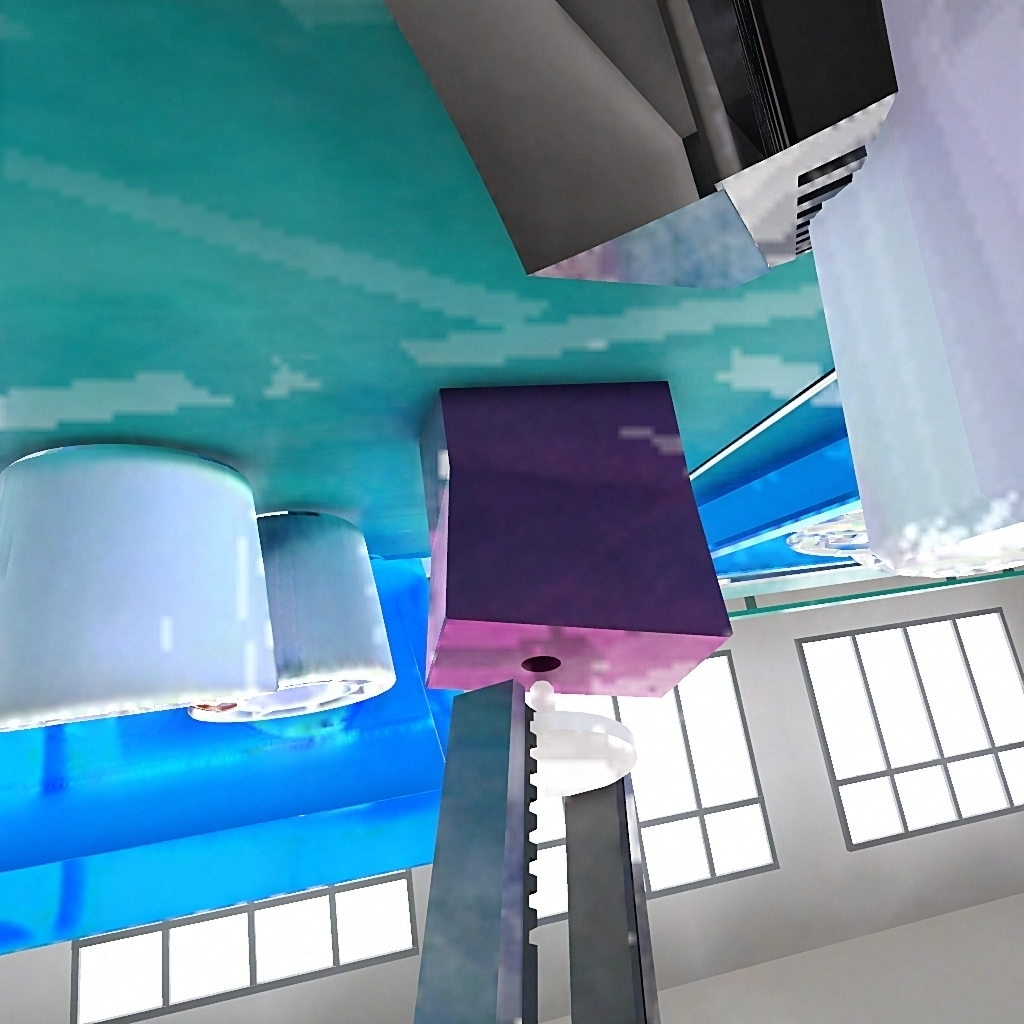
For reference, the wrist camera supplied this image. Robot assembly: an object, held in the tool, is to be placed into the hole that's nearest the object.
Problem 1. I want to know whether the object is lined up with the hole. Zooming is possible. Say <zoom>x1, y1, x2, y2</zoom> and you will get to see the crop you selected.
<zoom>480, 630, 650, 800</zoom>
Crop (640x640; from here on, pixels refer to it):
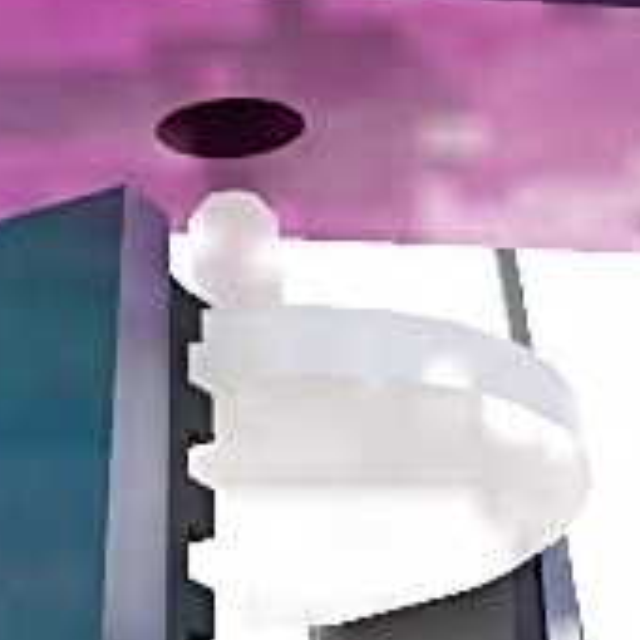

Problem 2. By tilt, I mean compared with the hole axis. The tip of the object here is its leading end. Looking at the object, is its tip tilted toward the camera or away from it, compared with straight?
away

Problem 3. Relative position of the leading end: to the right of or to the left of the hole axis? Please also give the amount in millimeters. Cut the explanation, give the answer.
0.2 mm left

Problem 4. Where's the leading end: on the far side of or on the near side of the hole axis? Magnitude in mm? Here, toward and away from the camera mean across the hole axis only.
7.8 mm to the far side

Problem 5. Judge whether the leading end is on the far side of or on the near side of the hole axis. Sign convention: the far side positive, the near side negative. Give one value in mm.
+7.8

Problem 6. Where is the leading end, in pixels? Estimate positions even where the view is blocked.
[231, 204]

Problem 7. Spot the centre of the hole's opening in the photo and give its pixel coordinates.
[230, 129]

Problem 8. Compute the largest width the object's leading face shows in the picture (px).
87

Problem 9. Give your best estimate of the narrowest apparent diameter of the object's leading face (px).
41

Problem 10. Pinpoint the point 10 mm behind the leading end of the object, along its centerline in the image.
[246, 389]

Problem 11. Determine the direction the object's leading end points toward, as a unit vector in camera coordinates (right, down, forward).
[-0.04, -0.73, 0.68]

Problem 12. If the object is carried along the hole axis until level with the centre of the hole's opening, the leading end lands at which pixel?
[230, 187]
